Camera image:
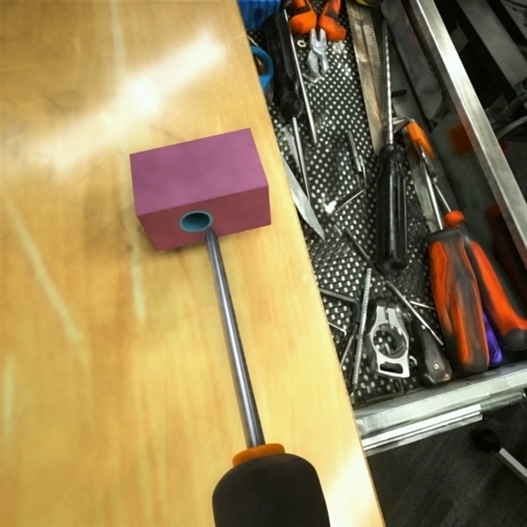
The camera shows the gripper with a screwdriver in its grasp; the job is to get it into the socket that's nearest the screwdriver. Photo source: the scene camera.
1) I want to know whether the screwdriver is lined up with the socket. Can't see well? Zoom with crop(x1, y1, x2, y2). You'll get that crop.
crop(150, 150, 310, 310)
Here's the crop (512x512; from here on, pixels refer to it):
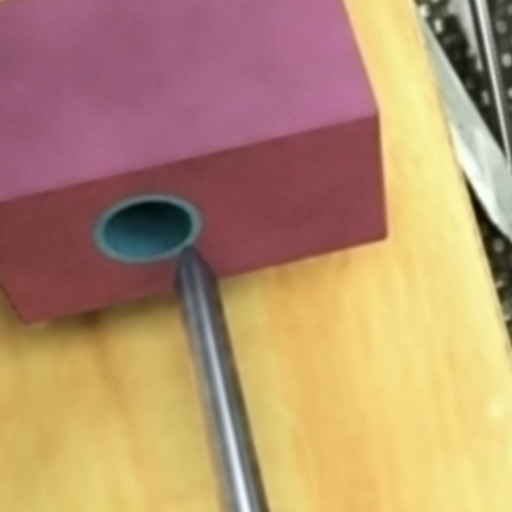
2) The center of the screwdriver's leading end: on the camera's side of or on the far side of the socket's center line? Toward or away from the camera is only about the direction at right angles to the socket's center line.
Camera's side
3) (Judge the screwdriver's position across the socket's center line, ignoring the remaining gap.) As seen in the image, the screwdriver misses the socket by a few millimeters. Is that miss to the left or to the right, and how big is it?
To the right, 3.7 mm
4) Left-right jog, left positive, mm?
3.7 mm
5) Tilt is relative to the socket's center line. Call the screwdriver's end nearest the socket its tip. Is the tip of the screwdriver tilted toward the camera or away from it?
away
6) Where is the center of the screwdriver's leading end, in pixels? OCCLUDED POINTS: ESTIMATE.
(188, 250)
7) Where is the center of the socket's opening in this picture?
(148, 229)
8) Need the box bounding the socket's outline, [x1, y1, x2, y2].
[103, 200, 192, 257]
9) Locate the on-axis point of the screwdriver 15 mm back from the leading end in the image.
(212, 364)
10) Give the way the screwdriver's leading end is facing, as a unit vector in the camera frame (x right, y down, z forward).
[-0.24, -0.78, 0.58]
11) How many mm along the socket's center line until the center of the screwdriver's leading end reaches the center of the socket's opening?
6.2 mm
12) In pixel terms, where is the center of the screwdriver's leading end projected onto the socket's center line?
(157, 276)
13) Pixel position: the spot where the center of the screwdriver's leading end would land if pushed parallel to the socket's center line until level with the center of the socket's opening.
(178, 202)
